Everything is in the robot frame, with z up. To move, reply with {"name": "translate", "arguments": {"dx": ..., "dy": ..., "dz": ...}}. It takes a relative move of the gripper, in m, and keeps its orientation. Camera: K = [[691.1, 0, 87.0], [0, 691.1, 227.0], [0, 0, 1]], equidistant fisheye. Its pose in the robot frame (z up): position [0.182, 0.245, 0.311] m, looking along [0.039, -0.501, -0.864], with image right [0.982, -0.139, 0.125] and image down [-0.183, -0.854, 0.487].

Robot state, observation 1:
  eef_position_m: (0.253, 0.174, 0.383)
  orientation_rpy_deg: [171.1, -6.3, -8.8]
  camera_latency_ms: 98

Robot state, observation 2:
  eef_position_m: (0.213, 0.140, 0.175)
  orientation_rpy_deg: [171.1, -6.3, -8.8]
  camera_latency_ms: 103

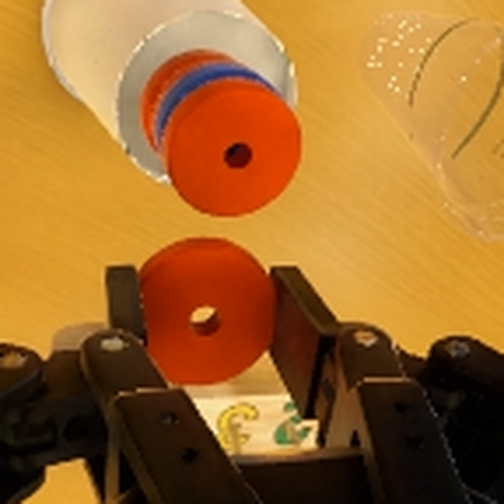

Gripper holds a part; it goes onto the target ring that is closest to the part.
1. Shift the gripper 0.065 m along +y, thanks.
{"name": "translate", "arguments": {"dx": 0.000, "dy": 0.065, "dz": 0.000}}
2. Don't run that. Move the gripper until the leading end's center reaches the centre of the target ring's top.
{"name": "translate", "arguments": {"dx": 0.018, "dy": 0.029, "dz": -0.021}}
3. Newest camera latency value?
103 ms
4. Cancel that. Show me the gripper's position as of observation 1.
(0.253, 0.174, 0.383)
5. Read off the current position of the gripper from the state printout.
(0.213, 0.140, 0.175)
